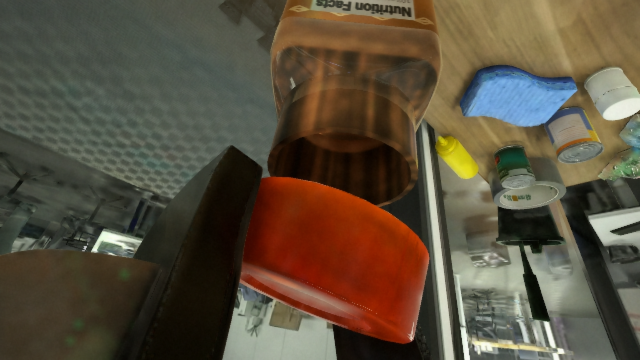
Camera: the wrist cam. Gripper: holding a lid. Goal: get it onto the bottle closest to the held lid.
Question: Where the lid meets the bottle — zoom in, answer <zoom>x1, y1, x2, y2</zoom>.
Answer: <zoom>160, 60, 460, 360</zoom>
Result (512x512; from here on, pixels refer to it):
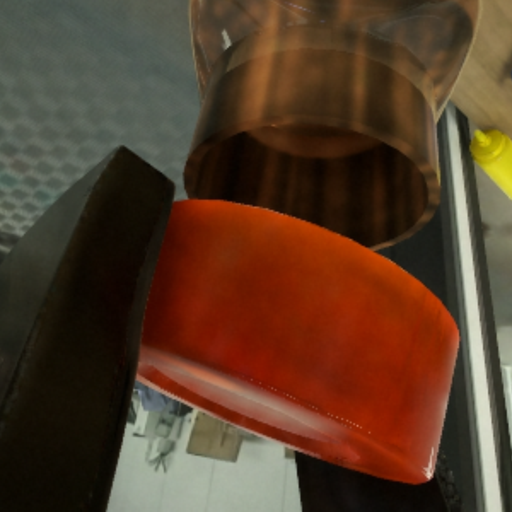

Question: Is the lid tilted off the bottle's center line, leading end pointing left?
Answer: No

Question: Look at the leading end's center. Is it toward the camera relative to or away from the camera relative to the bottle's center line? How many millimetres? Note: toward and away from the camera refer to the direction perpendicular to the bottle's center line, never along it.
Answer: Away, 1.8 mm

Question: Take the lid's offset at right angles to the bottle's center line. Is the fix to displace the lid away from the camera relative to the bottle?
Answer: No

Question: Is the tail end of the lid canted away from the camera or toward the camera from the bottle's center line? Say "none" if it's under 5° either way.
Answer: none
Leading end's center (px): (284, 298)
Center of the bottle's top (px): (306, 201)
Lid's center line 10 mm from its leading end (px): (257, 371)
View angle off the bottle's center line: 58°
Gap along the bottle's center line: 14.6 mm
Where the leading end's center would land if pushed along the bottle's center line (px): (294, 206)
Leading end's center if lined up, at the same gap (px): (297, 295)
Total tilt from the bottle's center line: 13°
